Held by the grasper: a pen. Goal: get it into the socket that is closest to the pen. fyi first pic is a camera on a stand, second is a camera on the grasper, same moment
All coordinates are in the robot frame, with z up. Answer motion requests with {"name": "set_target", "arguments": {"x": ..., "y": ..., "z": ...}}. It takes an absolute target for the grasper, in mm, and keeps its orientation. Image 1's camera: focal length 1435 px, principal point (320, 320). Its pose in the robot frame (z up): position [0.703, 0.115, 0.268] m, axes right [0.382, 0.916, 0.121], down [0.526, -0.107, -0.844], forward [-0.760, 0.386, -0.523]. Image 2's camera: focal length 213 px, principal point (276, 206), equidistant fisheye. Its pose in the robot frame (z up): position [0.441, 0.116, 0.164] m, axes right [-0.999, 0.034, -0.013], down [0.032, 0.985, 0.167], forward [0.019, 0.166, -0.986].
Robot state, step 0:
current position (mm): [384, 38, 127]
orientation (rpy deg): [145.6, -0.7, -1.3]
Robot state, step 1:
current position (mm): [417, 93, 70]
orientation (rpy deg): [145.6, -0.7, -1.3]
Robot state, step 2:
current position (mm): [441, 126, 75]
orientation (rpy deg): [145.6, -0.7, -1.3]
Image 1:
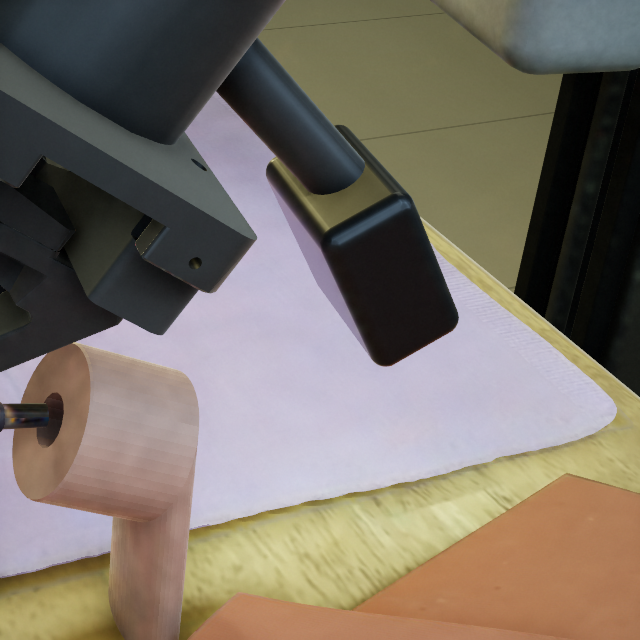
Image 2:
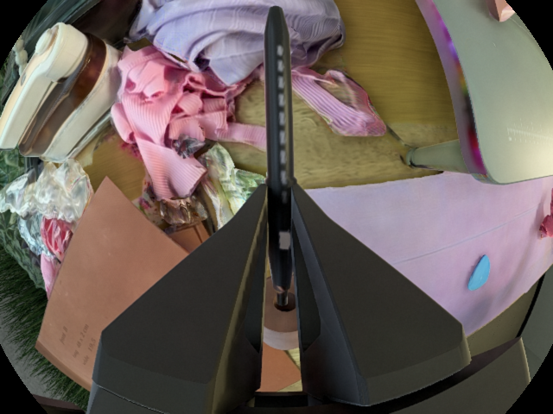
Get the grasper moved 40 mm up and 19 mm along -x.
{"name": "set_target", "arguments": {"x": 422, "y": 126, "z": 115}}

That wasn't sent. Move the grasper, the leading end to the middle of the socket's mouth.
{"name": "set_target", "arguments": {"x": 439, "y": 127, "z": 72}}
